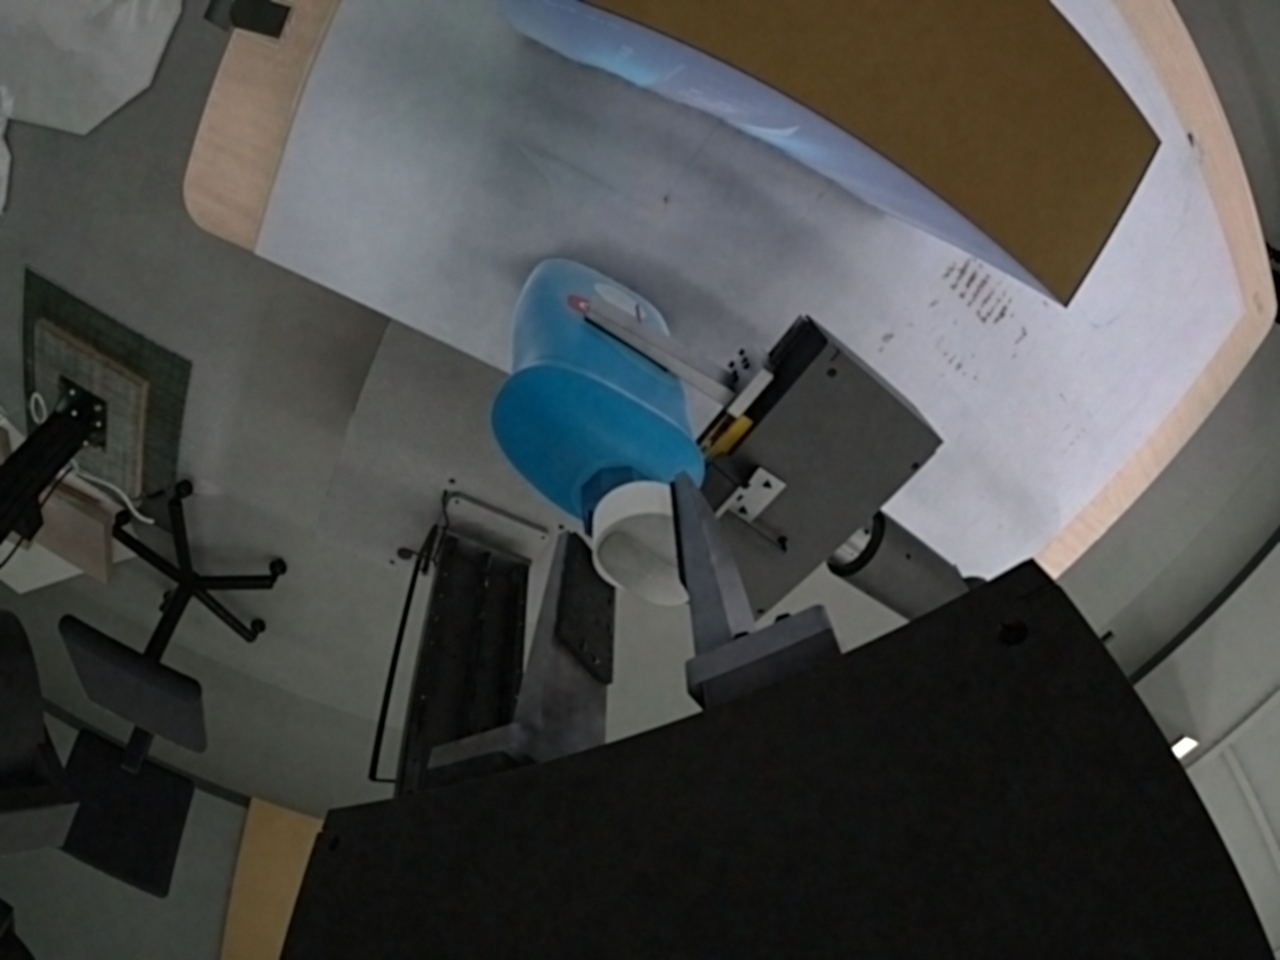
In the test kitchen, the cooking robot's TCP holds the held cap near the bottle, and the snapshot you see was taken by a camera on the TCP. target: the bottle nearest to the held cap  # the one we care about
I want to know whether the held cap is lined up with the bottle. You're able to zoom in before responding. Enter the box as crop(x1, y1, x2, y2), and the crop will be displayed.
crop(490, 410, 720, 640)
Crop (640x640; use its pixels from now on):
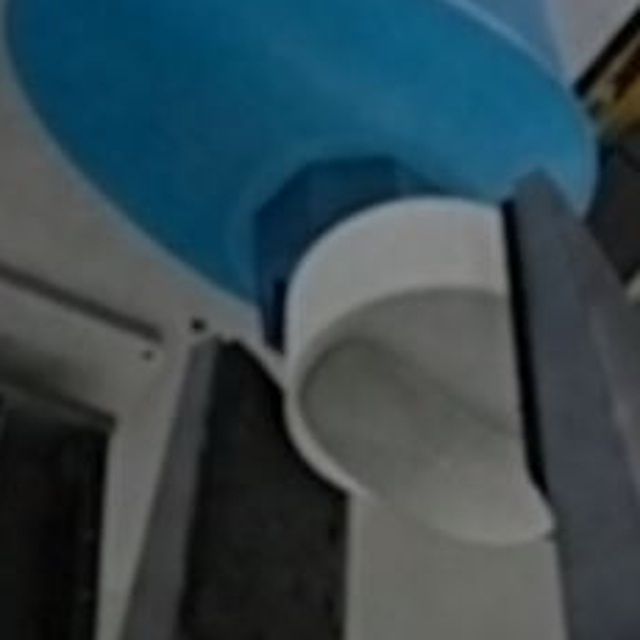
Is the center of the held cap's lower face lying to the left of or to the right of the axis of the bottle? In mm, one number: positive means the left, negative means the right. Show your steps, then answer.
Leading end at [425, 309], bottle at [363, 305]
Gap along the axis ≈ 4.3 mm
Pushed straight on, it lands at [422, 284]
Its miss has a component of 61.2 px to the right
Scale that way ≈ 8.55 px/mm
Offset = 61.2 / 8.55 = 7.2 mm
So: -7.2
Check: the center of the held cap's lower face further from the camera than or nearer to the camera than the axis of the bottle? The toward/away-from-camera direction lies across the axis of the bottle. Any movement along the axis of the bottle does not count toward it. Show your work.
Leading end at [425, 309], bottle at [363, 305]
Gap along the axis ≈ 4.3 mm
Pushed straight on, it lands at [422, 284]
Its miss has a component of 13.8 px nearer to the camera
Scale that way ≈ 6.39 px/mm
Offset = 13.8 / 6.39 = 2.2 mm
So: nearer
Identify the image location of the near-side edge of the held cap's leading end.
[414, 200]
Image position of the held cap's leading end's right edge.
[561, 293]
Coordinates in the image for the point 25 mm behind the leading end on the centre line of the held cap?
[444, 467]
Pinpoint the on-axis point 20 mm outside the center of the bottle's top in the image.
[374, 428]
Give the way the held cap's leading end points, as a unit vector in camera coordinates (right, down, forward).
[-0.08, -0.60, 0.80]
